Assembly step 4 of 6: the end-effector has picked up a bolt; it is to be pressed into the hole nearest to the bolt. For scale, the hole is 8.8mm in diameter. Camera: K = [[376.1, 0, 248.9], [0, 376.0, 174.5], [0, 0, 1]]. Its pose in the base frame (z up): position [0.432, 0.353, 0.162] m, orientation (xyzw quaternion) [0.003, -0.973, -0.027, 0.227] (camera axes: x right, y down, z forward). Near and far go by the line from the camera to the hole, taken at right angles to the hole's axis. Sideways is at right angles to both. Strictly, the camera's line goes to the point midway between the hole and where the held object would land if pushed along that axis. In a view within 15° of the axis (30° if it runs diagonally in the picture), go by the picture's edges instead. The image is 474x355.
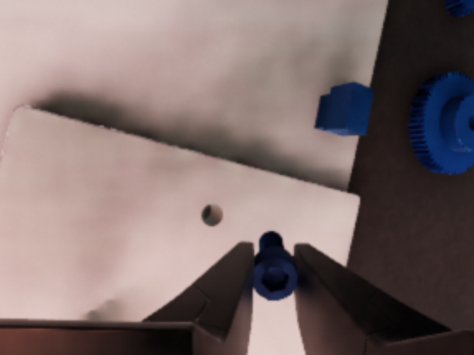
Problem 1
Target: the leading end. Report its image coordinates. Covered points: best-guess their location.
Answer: [270, 241]
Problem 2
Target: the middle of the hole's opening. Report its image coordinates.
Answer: [212, 215]
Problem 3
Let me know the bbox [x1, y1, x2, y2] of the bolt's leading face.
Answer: [258, 230, 282, 253]
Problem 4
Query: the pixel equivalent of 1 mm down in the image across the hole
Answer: 2.5
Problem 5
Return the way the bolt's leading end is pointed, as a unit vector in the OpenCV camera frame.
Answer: [0.02, -0.18, 0.98]
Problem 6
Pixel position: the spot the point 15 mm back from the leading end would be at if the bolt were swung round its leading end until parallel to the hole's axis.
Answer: [295, 252]
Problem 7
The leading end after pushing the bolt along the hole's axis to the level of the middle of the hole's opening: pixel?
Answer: [233, 225]
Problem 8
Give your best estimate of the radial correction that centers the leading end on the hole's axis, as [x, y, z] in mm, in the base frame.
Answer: [9.1, -4.9, 0.0]
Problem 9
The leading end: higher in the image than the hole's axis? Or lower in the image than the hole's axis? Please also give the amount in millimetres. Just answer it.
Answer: 0.6 mm lower
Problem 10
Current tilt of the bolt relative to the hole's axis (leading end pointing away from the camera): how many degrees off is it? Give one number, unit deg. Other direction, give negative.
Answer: 22
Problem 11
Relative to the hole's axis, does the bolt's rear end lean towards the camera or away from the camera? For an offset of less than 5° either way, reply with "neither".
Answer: towards
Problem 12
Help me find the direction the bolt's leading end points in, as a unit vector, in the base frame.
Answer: [-0.45, -0.12, -0.88]
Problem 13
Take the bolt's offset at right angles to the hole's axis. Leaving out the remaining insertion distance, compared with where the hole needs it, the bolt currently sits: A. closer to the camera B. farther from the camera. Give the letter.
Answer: B
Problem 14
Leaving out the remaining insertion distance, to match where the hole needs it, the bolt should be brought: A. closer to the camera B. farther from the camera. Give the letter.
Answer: A
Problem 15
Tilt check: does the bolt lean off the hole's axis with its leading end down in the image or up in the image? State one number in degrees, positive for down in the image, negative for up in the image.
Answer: -18
